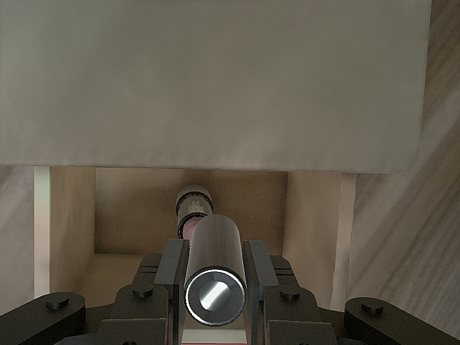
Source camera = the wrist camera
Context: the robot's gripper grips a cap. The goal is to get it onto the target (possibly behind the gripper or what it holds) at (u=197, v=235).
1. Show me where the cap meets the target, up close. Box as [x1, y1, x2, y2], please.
[140, 180, 260, 300]
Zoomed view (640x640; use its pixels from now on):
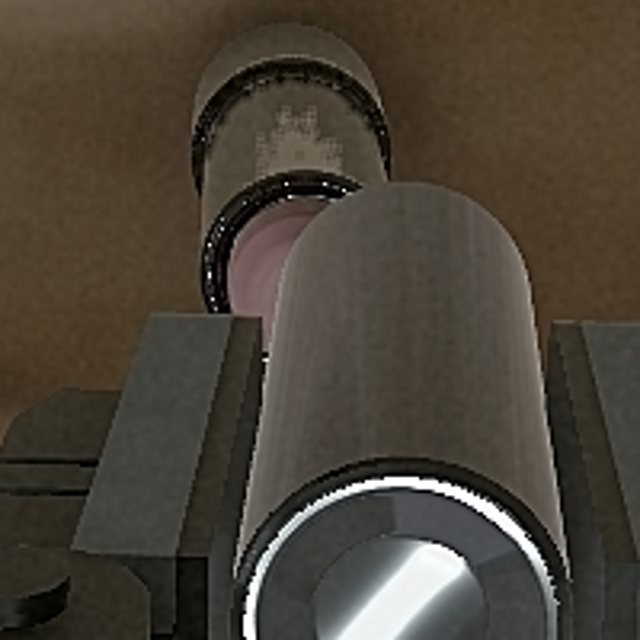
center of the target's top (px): (306, 297)
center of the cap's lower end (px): (404, 303)
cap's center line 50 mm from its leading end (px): (402, 578)
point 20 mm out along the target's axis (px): (313, 376)
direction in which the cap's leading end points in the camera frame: [-0.03, -0.17, 0.99]
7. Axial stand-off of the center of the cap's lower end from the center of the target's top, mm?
Unclear when looking along the axis: about 0 to 12 mm. A side view would settle it.
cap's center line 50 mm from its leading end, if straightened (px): (460, 544)
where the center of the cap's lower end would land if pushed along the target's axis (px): (403, 300)
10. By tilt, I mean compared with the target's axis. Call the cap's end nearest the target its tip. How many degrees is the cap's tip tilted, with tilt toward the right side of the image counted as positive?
4°
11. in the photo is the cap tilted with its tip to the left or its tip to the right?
right
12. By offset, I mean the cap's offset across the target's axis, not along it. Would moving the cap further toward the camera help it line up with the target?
Yes
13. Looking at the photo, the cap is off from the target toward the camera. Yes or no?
No
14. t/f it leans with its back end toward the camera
false
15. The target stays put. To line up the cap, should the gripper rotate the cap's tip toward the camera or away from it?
Rotate the tip 2° away from the camera.
